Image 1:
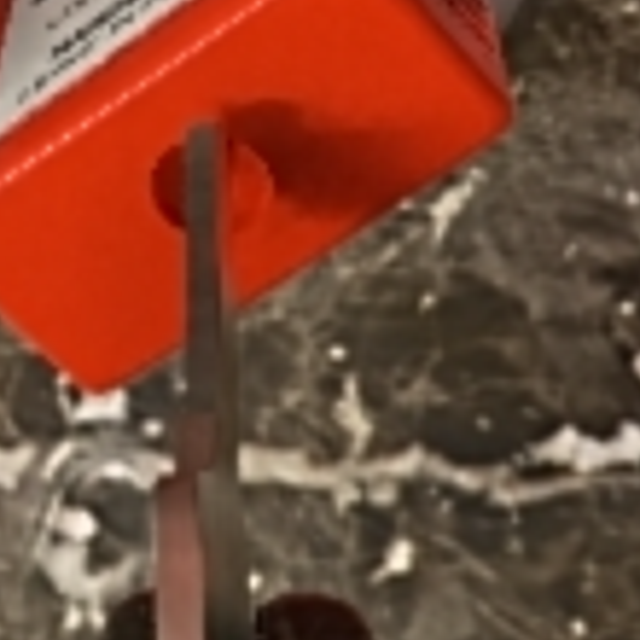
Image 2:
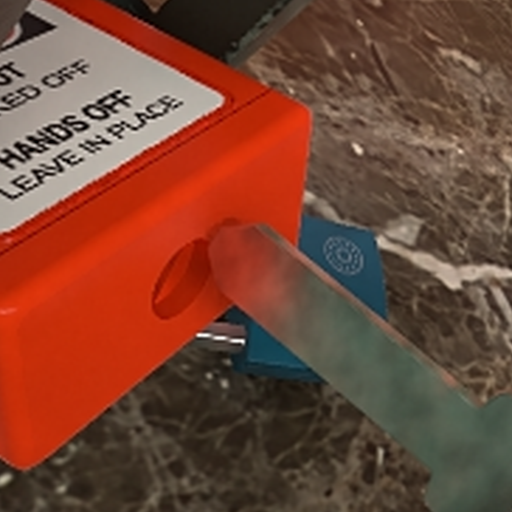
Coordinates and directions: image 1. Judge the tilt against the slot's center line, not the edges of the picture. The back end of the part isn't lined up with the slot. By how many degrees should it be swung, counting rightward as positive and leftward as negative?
-2°
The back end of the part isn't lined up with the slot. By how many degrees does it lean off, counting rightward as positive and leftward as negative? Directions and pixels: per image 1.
+2°
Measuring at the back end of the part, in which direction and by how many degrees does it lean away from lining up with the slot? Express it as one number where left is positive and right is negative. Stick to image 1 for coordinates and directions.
-2°
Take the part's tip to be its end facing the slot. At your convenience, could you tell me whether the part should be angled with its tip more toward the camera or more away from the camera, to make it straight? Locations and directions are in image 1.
Away
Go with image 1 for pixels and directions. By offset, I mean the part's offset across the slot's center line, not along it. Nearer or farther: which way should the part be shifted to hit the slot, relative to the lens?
Farther
